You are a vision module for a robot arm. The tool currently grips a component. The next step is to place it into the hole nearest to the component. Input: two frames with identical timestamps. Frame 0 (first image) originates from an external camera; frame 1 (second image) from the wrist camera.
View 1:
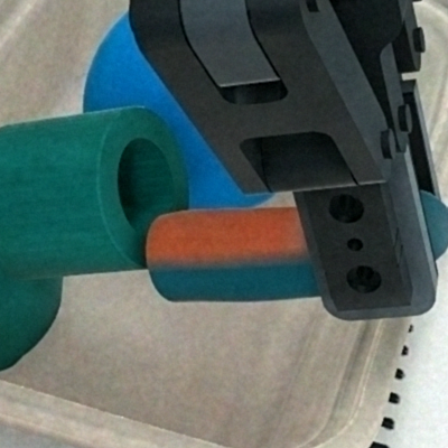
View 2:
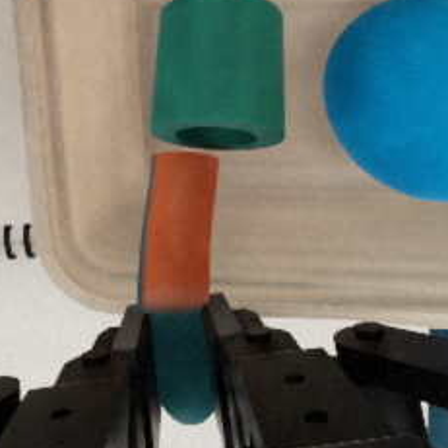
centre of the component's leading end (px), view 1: [169, 257]
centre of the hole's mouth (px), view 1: [146, 186]
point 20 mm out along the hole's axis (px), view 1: [228, 177]
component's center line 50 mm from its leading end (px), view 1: [389, 239]
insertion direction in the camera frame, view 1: [-0.87, 0.13, 0.47]
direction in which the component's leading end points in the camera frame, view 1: [-0.89, 0.12, 0.45]
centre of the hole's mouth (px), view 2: [216, 136]
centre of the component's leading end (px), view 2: [185, 157]
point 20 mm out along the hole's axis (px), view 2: [213, 219]
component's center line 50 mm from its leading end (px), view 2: [175, 364]
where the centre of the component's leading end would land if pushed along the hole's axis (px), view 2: [186, 145]
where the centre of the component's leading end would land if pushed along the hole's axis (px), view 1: [156, 258]
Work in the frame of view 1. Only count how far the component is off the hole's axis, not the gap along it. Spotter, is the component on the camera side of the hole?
No
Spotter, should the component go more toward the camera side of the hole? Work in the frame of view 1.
Yes
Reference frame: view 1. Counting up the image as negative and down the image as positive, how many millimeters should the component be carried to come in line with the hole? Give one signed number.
-15.1 mm
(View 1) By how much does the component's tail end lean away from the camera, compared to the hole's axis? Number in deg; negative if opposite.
1
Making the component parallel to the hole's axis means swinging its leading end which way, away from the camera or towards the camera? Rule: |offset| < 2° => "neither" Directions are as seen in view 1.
neither
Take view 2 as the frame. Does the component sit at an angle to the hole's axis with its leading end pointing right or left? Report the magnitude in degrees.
left, 1°
